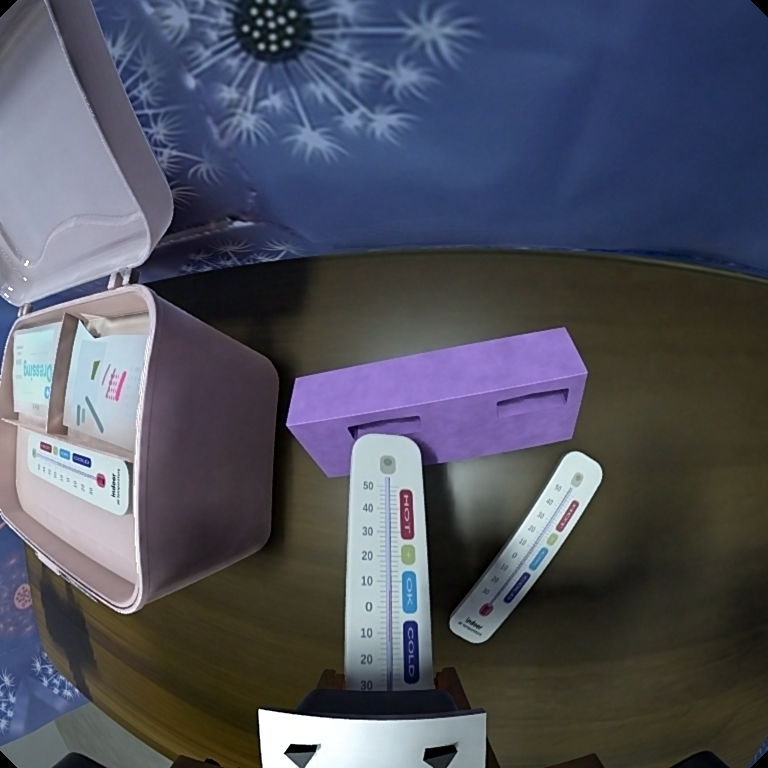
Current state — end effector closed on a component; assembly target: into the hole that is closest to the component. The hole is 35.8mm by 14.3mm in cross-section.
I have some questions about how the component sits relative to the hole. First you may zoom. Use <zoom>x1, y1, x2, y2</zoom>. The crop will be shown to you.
<zoom>180, 330, 500, 650</zoom>
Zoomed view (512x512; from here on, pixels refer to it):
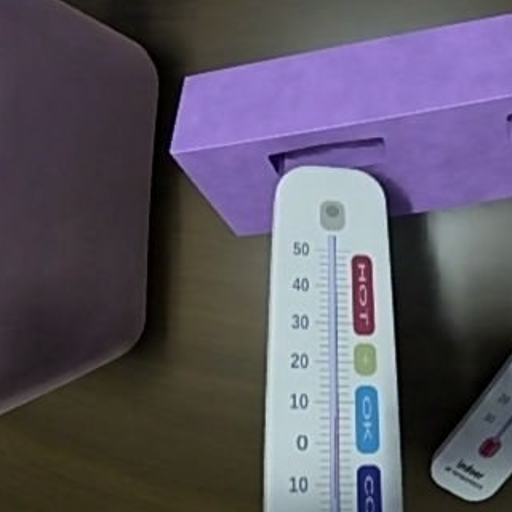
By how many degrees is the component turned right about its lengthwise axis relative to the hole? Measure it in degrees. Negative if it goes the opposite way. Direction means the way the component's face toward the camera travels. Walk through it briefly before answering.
Across its leading end, its midline runs from (292, 170) to (364, 176)
Matched to the hole, that would run from (294, 178) to (364, 168)
So it's rolled about 24° right
So: +24
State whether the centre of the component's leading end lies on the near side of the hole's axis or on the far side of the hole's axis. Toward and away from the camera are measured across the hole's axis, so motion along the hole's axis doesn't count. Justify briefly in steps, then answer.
Leading end at (329, 173), hole at (328, 157)
Gap along the axis ≈ 8.2 mm
Pushed straight in, it lands at (329, 150)
Its miss has a component of 6.8 px to the near side
Scale that way ≈ 1.93 px/mm
Offset = 6.8 / 1.93 = 3.5 mm
So: near side
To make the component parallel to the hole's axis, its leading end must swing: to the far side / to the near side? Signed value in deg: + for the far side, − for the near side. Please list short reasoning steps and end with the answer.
If it were straight, the component would be seen about 56° from end-on
It's seen about 58° from end-on
Its rear end leans 58 - 56 = 2° to the far side, so its leading end points to the near side
So: +2
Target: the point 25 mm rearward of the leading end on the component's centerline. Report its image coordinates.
(330, 252)
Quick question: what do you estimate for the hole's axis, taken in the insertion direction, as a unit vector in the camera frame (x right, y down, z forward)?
[0.00, -0.74, 0.67]
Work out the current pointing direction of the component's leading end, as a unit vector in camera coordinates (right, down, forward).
[-0.01, -0.76, 0.65]
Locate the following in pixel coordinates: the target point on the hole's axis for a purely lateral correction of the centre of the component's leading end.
(328, 180)
